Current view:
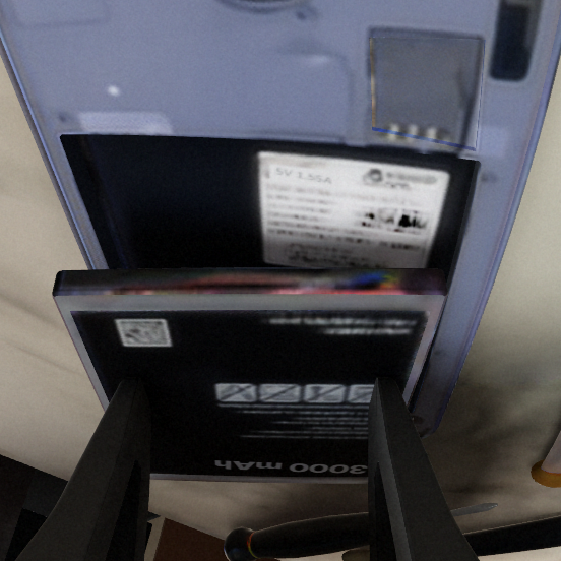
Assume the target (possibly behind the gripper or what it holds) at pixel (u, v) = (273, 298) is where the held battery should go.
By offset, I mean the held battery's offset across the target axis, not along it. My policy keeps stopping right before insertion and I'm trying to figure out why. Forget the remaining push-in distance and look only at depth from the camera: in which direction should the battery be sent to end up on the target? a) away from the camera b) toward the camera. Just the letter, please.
b
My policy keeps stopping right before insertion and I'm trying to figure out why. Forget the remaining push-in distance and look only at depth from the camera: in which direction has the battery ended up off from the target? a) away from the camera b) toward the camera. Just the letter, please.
a
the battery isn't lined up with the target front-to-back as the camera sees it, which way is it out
back, away from the camera
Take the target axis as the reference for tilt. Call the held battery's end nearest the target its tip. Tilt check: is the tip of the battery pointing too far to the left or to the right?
left
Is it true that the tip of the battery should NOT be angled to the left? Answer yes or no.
yes
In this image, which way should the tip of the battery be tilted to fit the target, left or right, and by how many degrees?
Right, 9 degrees
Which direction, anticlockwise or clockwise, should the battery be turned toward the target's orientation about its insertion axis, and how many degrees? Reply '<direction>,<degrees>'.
anticlockwise,2
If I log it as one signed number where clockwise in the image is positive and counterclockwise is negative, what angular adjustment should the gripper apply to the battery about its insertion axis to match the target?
-2°
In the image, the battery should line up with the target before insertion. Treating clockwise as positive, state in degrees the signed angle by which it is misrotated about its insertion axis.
+2°
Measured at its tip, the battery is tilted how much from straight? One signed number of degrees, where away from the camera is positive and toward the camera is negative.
+2°
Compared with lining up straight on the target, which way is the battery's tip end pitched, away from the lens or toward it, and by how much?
Away from the lens, 2°
